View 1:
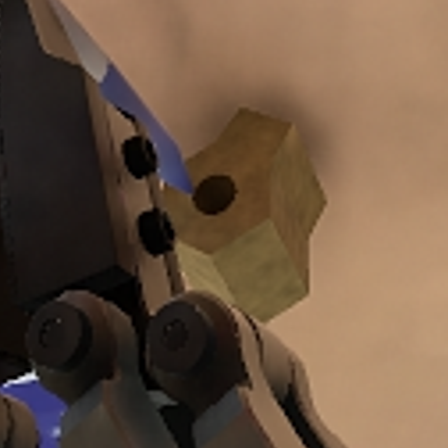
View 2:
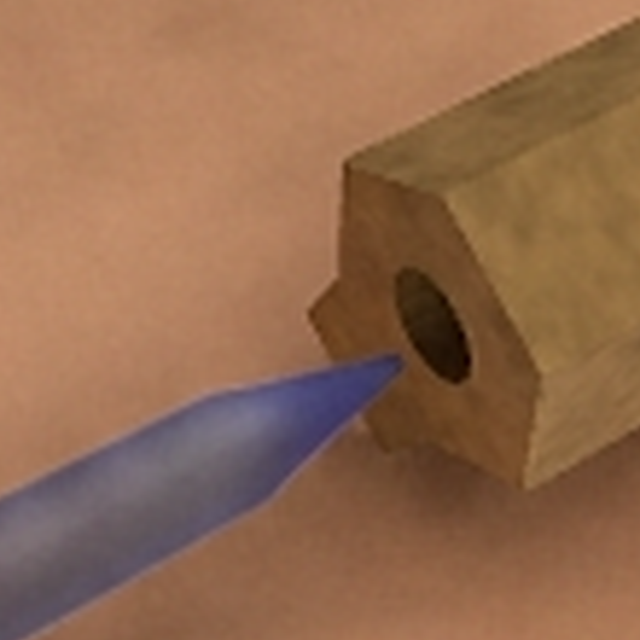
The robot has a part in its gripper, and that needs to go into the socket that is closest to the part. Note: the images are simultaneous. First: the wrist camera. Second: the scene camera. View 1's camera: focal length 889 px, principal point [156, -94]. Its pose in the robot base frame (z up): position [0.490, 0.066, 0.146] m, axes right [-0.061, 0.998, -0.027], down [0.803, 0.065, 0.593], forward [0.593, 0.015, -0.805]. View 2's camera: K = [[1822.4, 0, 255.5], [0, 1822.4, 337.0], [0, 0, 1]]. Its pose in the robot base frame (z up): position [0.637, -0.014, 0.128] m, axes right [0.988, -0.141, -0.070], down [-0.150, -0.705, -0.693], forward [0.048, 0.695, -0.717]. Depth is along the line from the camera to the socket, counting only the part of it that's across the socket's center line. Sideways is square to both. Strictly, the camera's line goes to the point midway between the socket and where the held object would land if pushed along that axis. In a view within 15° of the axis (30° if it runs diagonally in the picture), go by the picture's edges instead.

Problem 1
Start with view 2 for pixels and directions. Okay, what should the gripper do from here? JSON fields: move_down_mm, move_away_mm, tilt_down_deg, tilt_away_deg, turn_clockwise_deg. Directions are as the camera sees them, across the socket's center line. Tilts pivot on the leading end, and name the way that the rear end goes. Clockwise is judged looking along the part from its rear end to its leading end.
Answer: {"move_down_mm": -1.3, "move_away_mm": 4.1, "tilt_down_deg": 0, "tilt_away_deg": 8, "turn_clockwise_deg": 0}
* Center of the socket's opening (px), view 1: [214, 194]
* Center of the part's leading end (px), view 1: [191, 191]
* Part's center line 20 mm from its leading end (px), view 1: [150, 145]
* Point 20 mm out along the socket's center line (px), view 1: [183, 138]
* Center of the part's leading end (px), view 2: [398, 361]
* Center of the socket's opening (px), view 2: [431, 325]
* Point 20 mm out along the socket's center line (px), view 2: [218, 437]
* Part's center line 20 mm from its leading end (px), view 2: [187, 475]
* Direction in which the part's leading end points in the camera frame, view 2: [0.79, -0.40, 0.46]
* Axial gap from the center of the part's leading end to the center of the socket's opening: 6 mm
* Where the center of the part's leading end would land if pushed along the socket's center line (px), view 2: [458, 330]
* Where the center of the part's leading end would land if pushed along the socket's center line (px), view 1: [199, 206]
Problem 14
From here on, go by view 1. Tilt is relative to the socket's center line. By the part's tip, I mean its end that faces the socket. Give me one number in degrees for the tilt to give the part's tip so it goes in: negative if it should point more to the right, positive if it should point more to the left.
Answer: +7.1°
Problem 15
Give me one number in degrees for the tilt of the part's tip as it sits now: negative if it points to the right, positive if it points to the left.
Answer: -7.1°
